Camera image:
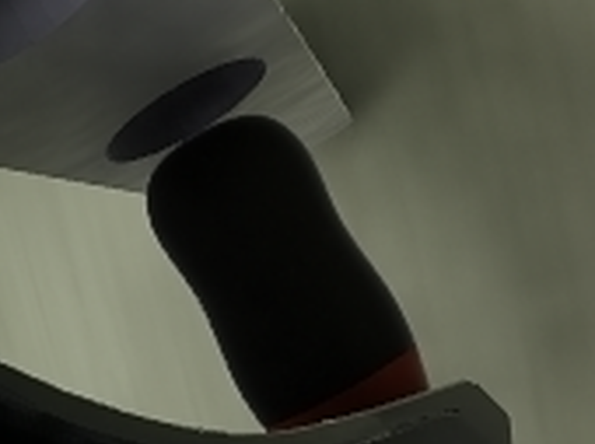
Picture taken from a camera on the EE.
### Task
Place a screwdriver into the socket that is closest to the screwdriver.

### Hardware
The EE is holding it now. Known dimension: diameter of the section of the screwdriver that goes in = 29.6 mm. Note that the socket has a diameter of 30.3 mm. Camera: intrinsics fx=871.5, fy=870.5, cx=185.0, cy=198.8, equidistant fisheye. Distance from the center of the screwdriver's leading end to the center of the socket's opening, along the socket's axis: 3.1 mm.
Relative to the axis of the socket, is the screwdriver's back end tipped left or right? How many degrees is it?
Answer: 1 deg left
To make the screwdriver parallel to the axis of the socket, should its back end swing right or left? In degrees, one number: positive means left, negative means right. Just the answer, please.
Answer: -1
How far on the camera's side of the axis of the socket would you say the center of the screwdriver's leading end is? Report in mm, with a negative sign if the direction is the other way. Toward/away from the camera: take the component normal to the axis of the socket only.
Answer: -8.4
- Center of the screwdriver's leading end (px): [201, 139]
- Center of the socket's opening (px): [187, 112]
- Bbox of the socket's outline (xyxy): [105, 57, 266, 162]
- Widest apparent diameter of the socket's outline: 186 px
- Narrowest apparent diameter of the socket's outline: 51 px
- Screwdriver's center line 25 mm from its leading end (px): [273, 266]
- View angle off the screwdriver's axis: 76 deg
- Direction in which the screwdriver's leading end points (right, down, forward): [-0.48, -0.86, 0.19]
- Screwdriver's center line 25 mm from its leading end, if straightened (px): [276, 264]
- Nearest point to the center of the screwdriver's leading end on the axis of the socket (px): [196, 127]
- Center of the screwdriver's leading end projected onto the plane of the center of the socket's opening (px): [192, 124]
